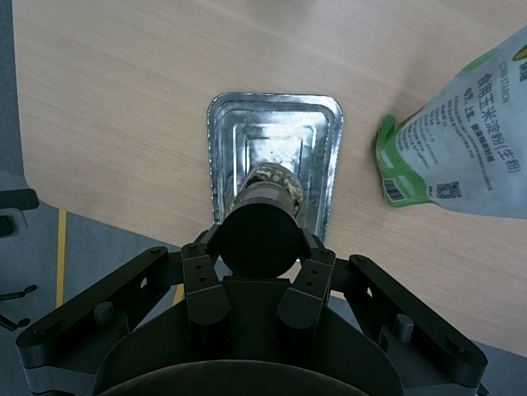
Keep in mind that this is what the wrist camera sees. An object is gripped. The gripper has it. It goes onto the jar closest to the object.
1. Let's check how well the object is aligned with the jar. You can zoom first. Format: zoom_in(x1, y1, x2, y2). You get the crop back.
zoom_in(170, 140, 310, 280)
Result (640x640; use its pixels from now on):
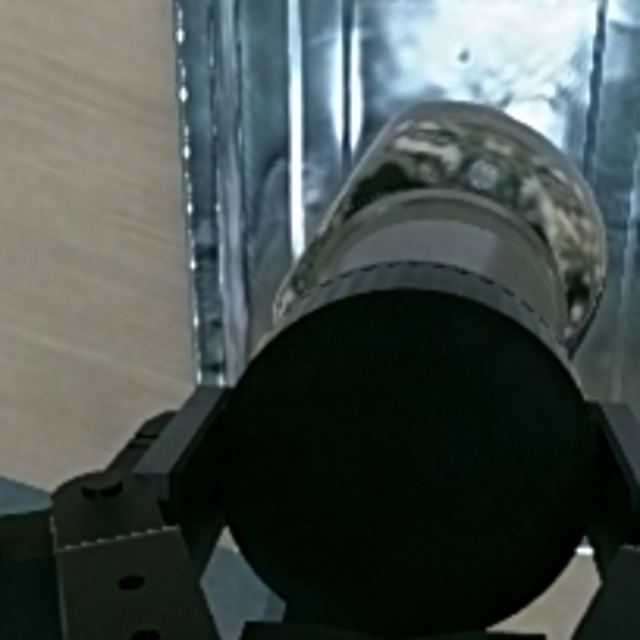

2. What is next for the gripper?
Tilt the object's rear end 5° to the far side, pivoting on its leading end. Shift the object 3.3 mm right and 3.3 mm to the near side. Then guide it straight on.

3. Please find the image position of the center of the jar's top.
(433, 340)

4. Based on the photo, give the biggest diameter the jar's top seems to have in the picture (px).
251 px

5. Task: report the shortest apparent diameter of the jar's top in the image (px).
231 px

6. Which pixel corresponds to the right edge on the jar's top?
(559, 349)

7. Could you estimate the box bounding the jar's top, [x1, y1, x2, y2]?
[308, 218, 559, 452]

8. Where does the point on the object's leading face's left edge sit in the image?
(240, 416)

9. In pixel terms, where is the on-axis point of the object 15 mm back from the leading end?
(408, 464)

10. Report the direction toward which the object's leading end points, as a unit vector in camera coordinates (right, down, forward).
[0.01, -0.22, 0.97]

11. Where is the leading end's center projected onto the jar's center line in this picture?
(430, 412)

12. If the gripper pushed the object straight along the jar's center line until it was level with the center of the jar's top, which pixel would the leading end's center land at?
(417, 353)

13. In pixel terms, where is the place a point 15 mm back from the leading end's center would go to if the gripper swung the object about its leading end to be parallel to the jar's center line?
(407, 471)
